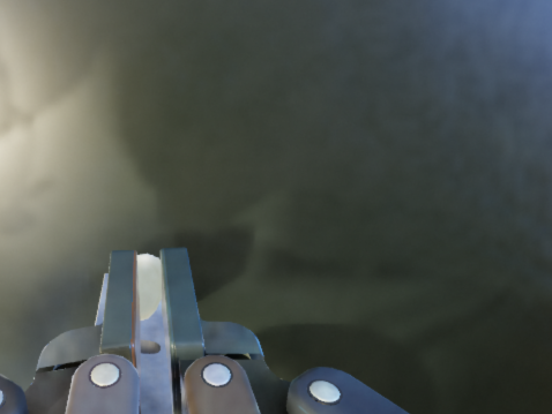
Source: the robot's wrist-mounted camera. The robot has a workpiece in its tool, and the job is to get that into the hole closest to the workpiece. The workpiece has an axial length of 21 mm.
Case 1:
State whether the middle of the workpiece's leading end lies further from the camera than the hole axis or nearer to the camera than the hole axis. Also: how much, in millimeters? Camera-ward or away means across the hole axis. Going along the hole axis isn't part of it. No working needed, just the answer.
Further, 1 mm
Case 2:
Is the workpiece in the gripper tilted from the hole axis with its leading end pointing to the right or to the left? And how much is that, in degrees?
0 degrees
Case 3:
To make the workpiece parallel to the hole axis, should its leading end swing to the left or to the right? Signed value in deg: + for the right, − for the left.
0
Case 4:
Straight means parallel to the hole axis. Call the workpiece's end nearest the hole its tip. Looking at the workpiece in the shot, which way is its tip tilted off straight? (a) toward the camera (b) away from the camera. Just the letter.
a
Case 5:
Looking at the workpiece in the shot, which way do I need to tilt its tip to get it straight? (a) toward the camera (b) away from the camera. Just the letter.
b
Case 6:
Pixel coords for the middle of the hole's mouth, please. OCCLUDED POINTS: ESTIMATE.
(136, 345)
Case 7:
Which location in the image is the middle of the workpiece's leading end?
(139, 320)
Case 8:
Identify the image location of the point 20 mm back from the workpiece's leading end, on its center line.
(146, 256)
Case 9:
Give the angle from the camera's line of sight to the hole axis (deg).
43 degrees
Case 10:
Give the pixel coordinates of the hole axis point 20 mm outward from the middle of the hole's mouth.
(142, 290)
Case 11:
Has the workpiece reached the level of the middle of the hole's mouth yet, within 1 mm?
No
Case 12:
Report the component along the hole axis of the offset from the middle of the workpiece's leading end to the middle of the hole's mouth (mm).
9 mm
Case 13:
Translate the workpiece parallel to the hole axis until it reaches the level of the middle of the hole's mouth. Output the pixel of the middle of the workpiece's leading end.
(136, 343)
